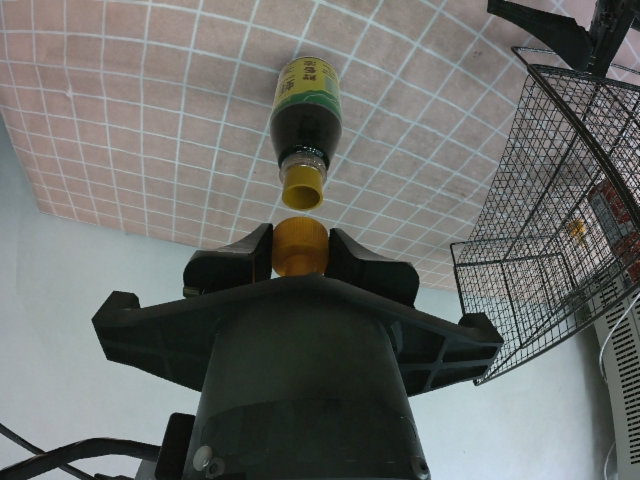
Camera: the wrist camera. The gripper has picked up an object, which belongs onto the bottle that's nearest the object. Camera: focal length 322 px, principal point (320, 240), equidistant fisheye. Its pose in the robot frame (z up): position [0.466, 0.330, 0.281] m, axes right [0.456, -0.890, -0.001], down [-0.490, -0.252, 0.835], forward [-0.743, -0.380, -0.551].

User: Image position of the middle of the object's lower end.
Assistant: (300, 237)
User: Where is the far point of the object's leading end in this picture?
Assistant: (299, 257)
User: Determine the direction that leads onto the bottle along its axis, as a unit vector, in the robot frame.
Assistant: [0.00, 0.00, -1.00]
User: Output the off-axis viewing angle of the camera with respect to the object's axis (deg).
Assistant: 44°
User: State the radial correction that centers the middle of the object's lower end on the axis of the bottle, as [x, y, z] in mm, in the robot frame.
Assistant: [-1.4, -0.8, 0.0]
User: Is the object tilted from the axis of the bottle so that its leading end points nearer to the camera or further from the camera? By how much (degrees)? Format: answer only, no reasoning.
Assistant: Further, 13°
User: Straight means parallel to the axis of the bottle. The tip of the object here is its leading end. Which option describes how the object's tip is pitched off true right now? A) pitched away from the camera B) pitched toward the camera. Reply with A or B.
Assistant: A
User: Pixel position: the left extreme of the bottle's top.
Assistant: (281, 197)
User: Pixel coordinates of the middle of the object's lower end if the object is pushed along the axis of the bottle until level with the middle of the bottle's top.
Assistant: (302, 196)
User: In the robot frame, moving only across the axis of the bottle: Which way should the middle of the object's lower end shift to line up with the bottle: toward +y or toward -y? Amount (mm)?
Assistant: -y, 0.8 mm
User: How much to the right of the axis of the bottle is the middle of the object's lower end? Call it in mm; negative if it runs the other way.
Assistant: -0.2
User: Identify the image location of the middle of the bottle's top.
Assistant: (302, 197)
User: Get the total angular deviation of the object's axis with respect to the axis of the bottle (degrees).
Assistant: 13°
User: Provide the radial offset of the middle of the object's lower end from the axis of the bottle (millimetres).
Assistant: 1.7 mm
